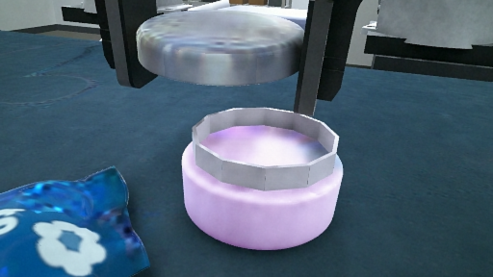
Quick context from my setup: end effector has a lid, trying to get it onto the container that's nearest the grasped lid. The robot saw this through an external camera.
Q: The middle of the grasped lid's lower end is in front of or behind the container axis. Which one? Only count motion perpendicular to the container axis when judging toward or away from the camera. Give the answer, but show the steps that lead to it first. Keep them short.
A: Lower end at (223, 55), container at (265, 131)
Gap along the axis ≈ 25.1 mm
Pushed straight on, it lands at (221, 118)
Its miss has a component of 10.9 px away from the viewer
Scale that way ≈ 1.0 px/mm
Offset = 10.9 / 1.0 = 10.9 mm
Answer: Behind

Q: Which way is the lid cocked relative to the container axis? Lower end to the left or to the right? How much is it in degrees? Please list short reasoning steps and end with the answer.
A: Lower end at (223, 55)
10 mm back along its center line: (223, 27)
If it were straight, that would be at (223, 27)
The difference has a component of 0.1 px to the left
At about 2.83 px/mm, that's 0.1 / 2.83 = 0.0 mm
Its top leans asin(0.0 / 10) = 0° that way
Answer: 0 degrees

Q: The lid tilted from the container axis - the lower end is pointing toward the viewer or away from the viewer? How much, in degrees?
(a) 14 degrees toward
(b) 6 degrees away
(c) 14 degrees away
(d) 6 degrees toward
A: b
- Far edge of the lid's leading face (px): (227, 34)
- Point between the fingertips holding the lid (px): (219, 87)
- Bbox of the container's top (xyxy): [192, 107, 338, 168]
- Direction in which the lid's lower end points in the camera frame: [-0.04, 0.86, 0.51]
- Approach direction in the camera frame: [-0.05, 0.91, 0.42]
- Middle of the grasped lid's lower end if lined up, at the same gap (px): (270, 64)
